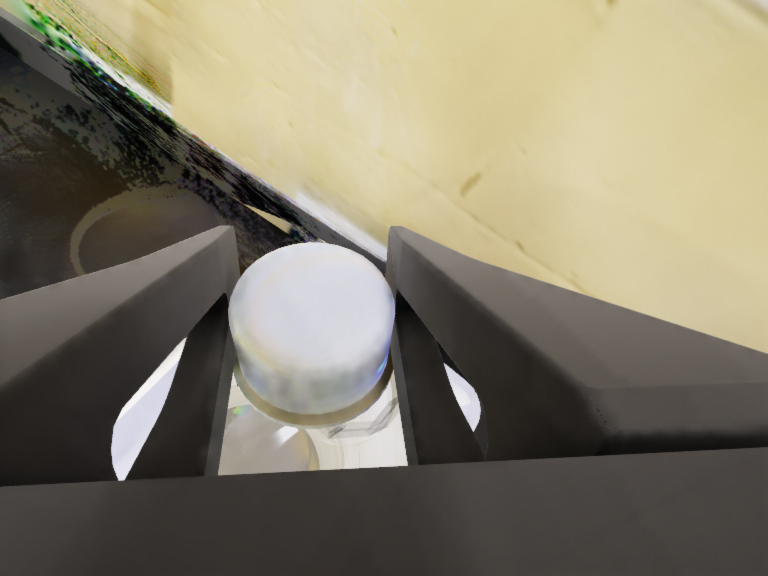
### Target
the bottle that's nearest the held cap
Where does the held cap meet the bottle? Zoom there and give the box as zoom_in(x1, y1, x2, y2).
zoom_in(90, 160, 470, 540)
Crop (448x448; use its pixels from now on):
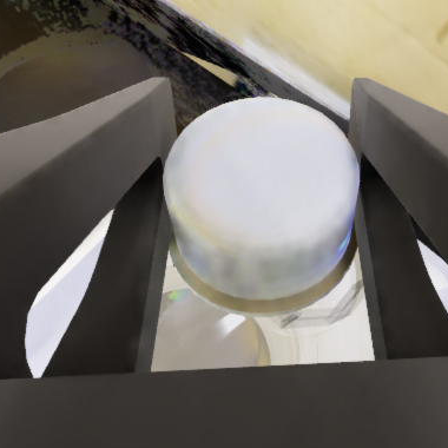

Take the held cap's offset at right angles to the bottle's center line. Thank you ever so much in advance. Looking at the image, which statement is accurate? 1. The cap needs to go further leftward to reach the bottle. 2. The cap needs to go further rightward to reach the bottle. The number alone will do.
2

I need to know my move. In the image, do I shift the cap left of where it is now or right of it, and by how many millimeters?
Right of it, 11 mm

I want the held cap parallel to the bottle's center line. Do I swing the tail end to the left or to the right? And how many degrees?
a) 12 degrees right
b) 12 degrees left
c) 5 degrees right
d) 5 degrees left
a

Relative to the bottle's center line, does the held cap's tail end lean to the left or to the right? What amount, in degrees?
Left, 12 degrees

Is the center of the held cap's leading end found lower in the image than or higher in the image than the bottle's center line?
Higher

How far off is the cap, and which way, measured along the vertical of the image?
2 mm toward the top

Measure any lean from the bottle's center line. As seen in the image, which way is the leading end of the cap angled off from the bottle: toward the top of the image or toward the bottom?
bottom

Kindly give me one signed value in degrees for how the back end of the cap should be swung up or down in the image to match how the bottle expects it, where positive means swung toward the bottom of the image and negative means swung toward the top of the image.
+15°
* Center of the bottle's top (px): (319, 250)
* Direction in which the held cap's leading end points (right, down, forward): [-0.08, 0.63, 0.77]
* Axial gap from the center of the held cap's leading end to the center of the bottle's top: 6 mm
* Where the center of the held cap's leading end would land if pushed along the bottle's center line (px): (258, 237)
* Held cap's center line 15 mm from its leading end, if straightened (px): (283, 200)
